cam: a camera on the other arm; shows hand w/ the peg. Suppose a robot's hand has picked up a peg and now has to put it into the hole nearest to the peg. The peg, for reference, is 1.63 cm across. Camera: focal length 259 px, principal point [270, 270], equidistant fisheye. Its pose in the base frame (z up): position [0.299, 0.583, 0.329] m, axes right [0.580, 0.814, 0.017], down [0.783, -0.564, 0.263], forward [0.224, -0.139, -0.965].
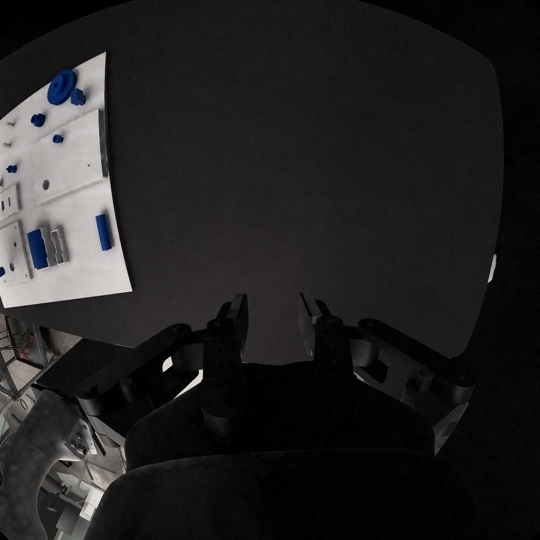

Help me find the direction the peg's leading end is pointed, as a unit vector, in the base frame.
[-0.15, 0.06, -0.99]
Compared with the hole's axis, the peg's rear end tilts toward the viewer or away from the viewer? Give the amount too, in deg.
Unclear from this view: probably between 33° toward and 5° away. A closer look or another angle would help.
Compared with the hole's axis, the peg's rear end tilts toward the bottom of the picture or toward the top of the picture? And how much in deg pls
Hard to tell from this view: probably between 5° up and 33° down. A closer look or another angle would help.
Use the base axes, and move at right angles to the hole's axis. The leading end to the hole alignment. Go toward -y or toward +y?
+y
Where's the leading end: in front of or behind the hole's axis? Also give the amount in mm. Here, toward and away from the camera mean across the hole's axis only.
Hard to tell from this view: somewhere between 3 mm behind and 20 mm behind. A closer look or another angle would help.
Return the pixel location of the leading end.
[2, 270]
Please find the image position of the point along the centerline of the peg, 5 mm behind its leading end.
[1, 271]
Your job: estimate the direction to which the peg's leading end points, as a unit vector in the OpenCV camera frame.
[-0.05, -0.41, 0.91]
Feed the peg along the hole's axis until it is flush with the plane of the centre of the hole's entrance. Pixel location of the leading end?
[9, 268]
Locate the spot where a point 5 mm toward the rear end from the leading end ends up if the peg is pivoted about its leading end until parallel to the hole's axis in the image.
[1, 271]
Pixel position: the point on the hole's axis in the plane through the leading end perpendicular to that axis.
[5, 269]
